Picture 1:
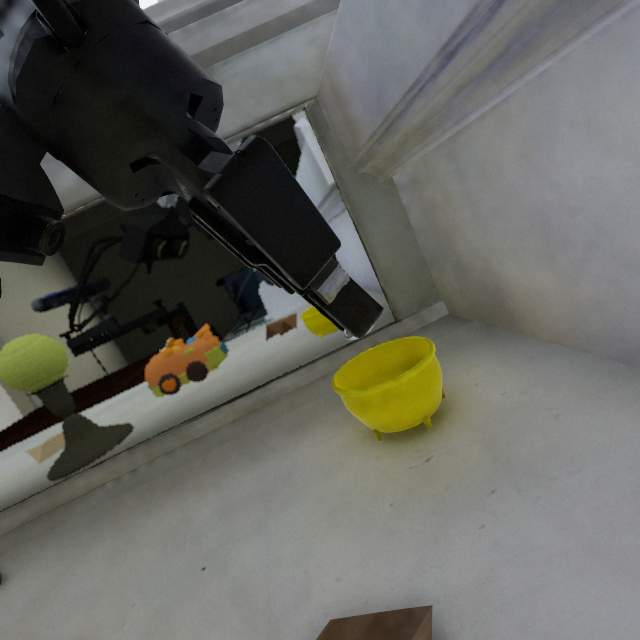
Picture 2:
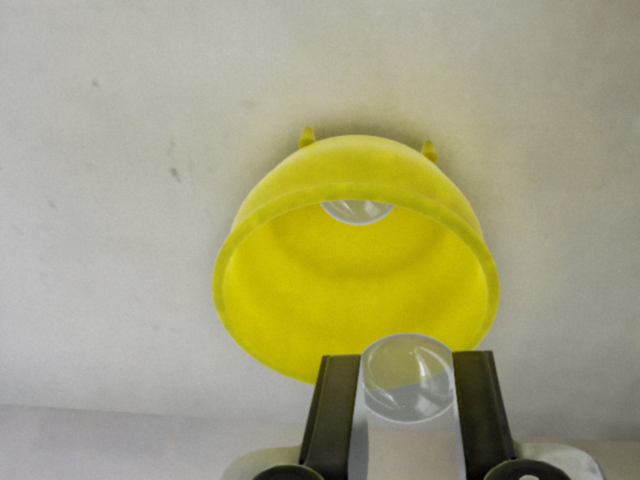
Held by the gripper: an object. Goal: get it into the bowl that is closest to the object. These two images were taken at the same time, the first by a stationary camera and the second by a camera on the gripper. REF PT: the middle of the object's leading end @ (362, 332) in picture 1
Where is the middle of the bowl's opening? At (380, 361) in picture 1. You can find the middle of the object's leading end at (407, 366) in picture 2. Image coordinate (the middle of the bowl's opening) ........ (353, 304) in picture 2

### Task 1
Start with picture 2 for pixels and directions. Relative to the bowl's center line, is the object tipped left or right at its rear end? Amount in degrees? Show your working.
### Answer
Leading end at (407, 366)
10 mm back along its center line: (407, 405)
If it were straight, that would be at (408, 410)
The difference has a component of 0.5 px left
At about 5.64 px/mm, that's 0.5 / 5.64 = 0.1 mm
Its rear end leans asin(0.1 / 10) = 1° that way, so its leading end points right
So: 1° left

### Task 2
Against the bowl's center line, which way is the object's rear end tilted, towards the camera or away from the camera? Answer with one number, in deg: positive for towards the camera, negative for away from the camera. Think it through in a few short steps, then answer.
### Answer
Leading end at (407, 366)
10 mm back along its center line: (407, 405)
If it were straight, that would be at (408, 410)
The difference has a component of 4.7 px towards the camera
At about 3.37 px/mm, that's 4.7 / 3.37 = 1.4 mm
Its rear end leans asin(1.4 / 10) = 8° that way, so its leading end points away from the camera
So: 8
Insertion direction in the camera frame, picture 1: [0.42, 0.89, 0.19]
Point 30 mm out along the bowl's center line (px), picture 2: (347, 427)
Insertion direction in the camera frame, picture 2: [0.07, -0.67, 0.74]
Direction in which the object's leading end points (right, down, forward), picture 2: [0.08, -0.56, 0.83]
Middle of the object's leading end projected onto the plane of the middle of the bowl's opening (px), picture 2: (405, 303)
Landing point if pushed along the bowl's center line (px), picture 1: (373, 357)

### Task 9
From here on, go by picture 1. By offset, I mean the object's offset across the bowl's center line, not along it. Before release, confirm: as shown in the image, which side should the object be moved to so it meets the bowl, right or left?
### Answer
Right
